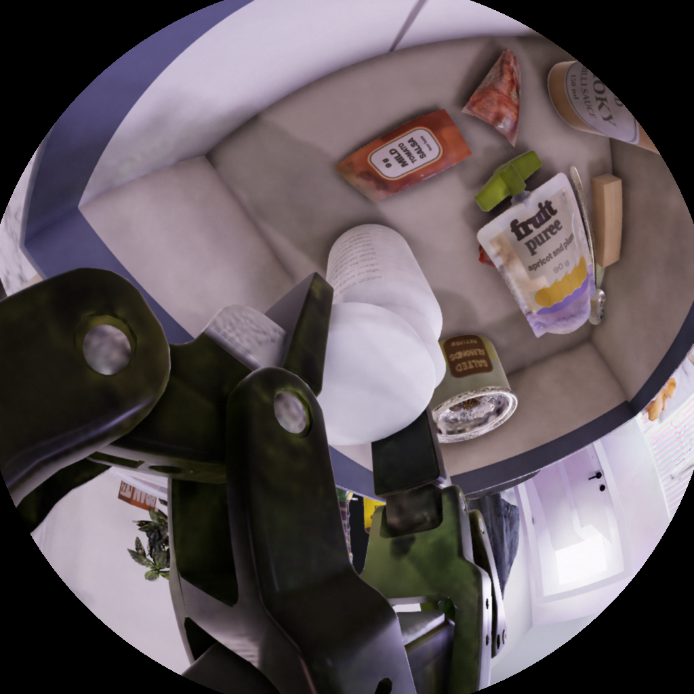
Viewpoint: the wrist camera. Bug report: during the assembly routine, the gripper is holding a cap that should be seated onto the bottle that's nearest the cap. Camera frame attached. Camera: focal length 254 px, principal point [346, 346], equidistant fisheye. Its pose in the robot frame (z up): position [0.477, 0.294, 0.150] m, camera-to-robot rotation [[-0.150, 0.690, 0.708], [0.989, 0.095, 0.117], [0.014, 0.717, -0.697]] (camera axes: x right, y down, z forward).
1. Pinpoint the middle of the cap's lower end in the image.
[349, 372]

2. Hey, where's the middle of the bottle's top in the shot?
[391, 379]

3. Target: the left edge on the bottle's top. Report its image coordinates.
[335, 384]

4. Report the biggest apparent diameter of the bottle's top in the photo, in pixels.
112 px

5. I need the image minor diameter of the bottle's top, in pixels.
67 px

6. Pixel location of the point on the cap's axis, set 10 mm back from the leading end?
[352, 396]

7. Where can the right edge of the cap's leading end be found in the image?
[424, 360]

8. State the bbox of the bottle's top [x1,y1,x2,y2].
[334, 338, 444, 407]

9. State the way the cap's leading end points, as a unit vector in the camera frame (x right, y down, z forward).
[-0.07, -0.58, 0.81]

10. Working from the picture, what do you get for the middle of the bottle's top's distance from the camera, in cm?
9.2 cm

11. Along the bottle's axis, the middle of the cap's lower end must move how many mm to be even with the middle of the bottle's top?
6.7 mm

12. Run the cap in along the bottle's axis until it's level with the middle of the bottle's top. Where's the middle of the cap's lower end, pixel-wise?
[348, 356]

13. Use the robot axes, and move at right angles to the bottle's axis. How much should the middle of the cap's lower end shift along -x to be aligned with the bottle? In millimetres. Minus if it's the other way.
-10.3

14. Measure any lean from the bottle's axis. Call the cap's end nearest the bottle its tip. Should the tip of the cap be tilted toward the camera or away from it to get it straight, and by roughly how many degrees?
Toward the camera, 10°

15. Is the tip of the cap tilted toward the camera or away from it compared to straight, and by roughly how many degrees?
Away from the camera, 10°

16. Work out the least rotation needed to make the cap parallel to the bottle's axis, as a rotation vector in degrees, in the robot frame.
[2, 11, 0]

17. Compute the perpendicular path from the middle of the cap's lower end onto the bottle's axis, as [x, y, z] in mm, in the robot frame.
[10.3, 17.2, 0.0]

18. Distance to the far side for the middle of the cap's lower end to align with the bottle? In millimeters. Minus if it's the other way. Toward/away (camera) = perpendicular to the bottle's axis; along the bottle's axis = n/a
14.8

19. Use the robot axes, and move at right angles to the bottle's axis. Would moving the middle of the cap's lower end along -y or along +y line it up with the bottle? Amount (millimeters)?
+y, 17.2 mm

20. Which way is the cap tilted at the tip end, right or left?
Left

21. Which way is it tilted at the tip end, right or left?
left

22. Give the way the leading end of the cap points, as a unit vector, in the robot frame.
[0.18, -0.03, -0.98]

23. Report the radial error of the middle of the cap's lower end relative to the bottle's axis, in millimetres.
20.1 mm
